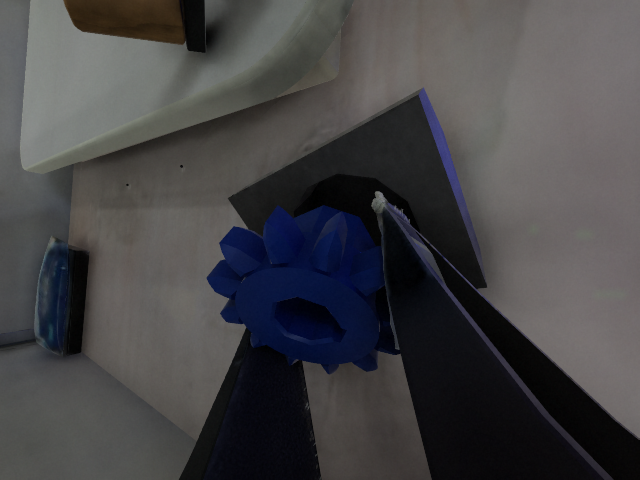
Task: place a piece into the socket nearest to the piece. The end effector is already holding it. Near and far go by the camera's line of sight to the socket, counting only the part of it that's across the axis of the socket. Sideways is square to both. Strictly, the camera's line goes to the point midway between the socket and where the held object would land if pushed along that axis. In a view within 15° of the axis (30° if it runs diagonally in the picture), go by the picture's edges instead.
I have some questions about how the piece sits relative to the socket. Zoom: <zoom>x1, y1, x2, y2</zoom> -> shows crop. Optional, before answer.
<zoom>210, 100, 500, 390</zoom>
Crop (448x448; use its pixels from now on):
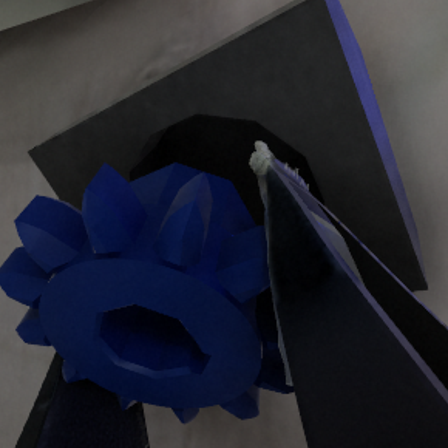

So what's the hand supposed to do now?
Tilt the piece's tail end 8 degrees left, pivoting on its leading end. Shift the piece 5.1 mm right and 2.4 mm away from the camera. Then push it straight in.
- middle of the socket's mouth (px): [219, 211]
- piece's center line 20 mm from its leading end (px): [161, 294]
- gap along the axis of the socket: 12.6 mm
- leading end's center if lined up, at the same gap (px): [202, 242]
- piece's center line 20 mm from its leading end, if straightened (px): [146, 286]
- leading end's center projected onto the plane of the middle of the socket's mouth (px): [204, 193]
